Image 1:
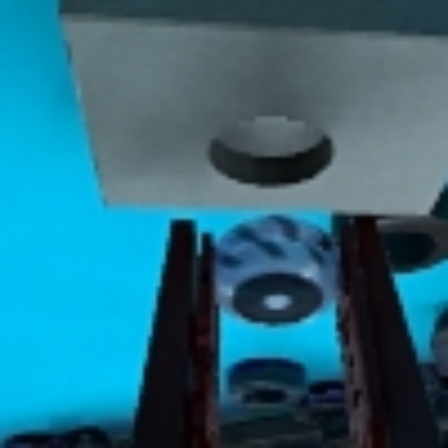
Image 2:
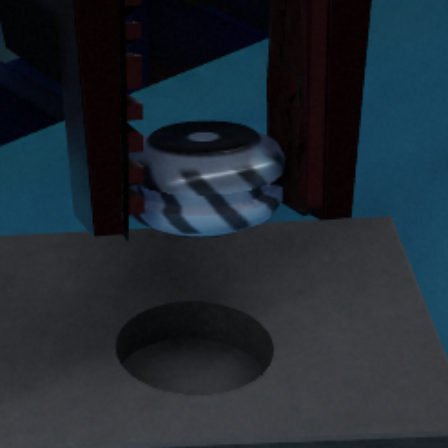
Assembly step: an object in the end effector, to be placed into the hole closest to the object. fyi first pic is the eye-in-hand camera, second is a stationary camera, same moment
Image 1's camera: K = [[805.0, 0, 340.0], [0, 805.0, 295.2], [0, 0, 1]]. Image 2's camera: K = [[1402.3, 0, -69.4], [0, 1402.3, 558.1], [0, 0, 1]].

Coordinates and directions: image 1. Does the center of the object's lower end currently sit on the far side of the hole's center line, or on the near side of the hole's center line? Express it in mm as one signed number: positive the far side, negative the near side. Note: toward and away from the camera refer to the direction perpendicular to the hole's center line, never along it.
-3

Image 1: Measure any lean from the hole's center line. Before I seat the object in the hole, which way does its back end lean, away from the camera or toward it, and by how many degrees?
Toward the camera, by 12 degrees.
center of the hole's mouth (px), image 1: [271, 154]
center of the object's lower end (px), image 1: [274, 246]
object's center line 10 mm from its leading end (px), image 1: [277, 292]
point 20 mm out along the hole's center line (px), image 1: [274, 249]
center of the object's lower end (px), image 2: [200, 219]
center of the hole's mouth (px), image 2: [194, 346]
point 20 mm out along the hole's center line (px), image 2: [202, 232]
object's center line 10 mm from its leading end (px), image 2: [203, 150]
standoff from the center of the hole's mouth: 21 mm
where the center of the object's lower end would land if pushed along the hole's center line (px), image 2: [191, 336]
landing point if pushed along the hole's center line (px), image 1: [272, 147]
